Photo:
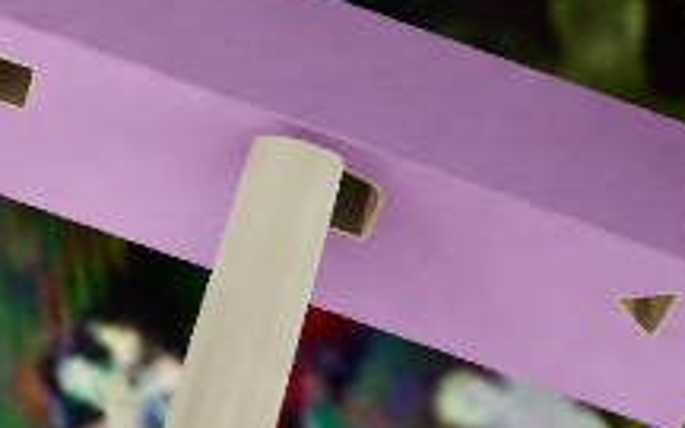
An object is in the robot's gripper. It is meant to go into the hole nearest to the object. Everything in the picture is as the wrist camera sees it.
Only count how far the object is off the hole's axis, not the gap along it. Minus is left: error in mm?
-4 mm
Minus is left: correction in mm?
4 mm
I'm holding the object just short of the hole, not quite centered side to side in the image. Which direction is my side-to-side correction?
Rightward.
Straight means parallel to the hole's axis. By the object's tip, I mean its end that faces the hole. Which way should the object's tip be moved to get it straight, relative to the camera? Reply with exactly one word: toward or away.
away
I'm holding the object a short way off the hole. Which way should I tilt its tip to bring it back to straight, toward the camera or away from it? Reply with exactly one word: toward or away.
away
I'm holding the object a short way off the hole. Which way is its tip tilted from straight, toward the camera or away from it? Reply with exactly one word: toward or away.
toward
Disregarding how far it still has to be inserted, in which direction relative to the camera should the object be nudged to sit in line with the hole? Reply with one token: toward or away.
away
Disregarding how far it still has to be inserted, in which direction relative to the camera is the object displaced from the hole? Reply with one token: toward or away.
toward
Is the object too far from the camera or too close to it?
Too close to the camera, by 5 mm.
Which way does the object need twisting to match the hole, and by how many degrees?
Clockwise, 6°
